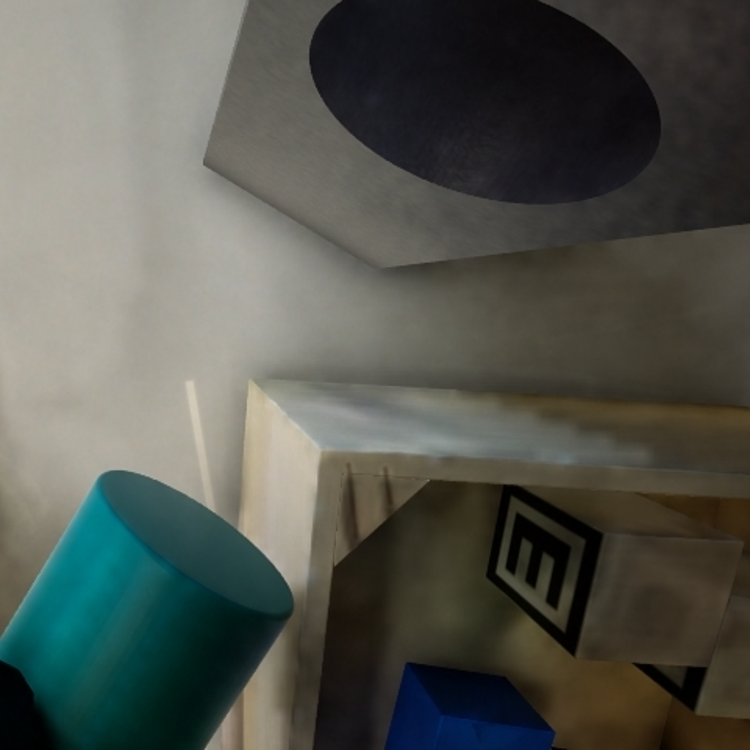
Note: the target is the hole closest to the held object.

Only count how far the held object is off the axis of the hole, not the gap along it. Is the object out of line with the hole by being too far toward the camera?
No
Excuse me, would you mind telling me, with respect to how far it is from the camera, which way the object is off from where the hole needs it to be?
Too far from the camera
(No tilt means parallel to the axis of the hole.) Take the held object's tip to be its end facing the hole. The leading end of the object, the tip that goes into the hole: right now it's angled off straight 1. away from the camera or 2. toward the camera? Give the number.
1
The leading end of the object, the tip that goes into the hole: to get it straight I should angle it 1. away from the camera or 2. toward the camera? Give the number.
2
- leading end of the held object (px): [196, 532]
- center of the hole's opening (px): [454, 115]
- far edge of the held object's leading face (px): [210, 508]
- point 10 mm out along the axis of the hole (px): [401, 198]
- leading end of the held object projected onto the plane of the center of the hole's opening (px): [452, 128]
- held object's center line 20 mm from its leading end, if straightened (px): [121, 650]
